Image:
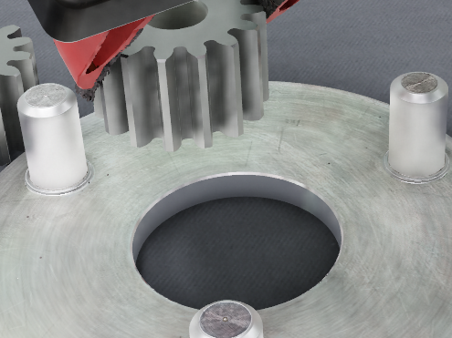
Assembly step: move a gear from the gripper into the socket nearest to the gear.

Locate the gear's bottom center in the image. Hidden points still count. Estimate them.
[182, 101]

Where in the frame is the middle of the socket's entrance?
[237, 237]

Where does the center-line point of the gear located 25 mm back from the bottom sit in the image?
[174, 13]

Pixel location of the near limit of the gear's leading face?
[185, 152]

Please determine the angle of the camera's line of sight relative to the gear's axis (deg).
56°

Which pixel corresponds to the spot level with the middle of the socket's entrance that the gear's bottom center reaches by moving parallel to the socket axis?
[190, 184]

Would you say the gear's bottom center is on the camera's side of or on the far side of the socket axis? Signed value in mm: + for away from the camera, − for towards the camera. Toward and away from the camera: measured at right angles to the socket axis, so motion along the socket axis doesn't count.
22.4

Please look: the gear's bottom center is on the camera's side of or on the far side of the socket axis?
Far side

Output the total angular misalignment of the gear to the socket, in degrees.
1°
